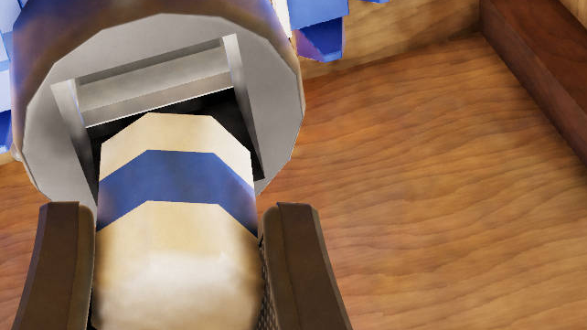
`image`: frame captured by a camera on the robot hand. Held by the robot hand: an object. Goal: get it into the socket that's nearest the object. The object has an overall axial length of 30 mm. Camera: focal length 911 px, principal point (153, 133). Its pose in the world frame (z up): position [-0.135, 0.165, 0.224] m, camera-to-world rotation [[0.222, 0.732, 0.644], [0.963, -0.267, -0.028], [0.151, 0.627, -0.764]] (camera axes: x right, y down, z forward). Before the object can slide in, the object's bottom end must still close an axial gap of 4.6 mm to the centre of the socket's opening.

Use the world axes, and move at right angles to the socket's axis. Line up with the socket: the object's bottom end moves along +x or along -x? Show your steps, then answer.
Move right ≈ -0.2 mm, along [0.02, 1.00, 0.00]
Move to the far side ≈ -1.8 mm, along [1.00, -0.02, 0.00]
x: -0.2 × 0.02 + -1.8 × 1.0 = -1.8 mm
Answer: -x

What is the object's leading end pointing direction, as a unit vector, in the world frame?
[0.02, 0.15, -0.99]

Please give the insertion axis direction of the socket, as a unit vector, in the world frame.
[0.00, 0.00, -1.00]

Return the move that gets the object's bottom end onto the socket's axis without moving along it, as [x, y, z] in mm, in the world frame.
[-1.8, -0.2, 0.0]

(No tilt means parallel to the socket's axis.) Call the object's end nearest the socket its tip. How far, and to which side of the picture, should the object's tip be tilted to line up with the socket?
9° to the left

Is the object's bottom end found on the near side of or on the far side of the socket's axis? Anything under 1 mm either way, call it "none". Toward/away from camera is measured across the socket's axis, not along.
Far side

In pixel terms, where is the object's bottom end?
(173, 161)

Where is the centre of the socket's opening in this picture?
(164, 134)

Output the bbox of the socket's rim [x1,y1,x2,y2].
[48, 32, 266, 223]

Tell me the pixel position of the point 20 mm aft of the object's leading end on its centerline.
(175, 260)

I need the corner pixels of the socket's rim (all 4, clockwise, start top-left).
(48, 84), (236, 32), (266, 178), (102, 223)

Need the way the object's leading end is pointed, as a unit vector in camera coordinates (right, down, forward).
[0.00, -0.64, 0.76]

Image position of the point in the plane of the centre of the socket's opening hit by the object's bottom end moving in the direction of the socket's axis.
(168, 142)

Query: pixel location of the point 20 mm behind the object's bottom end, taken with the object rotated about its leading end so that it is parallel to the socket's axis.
(197, 257)
